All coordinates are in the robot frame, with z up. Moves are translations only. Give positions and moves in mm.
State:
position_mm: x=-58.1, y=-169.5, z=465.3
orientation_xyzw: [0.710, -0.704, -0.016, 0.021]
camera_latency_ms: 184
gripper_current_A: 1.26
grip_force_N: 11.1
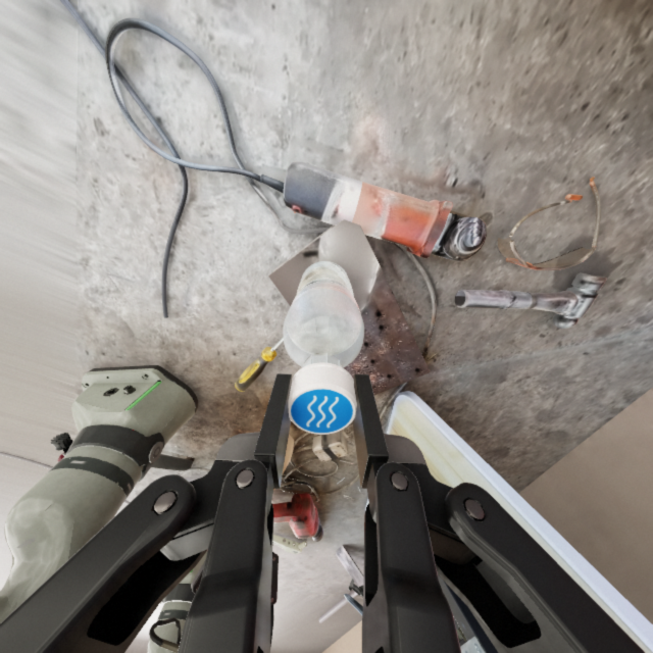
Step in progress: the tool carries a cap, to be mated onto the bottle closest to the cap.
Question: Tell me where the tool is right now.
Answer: x=-58.1, y=-169.5, z=465.3

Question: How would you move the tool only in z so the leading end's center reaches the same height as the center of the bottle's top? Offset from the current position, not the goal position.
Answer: x=0.0, y=0.0, z=-27.6
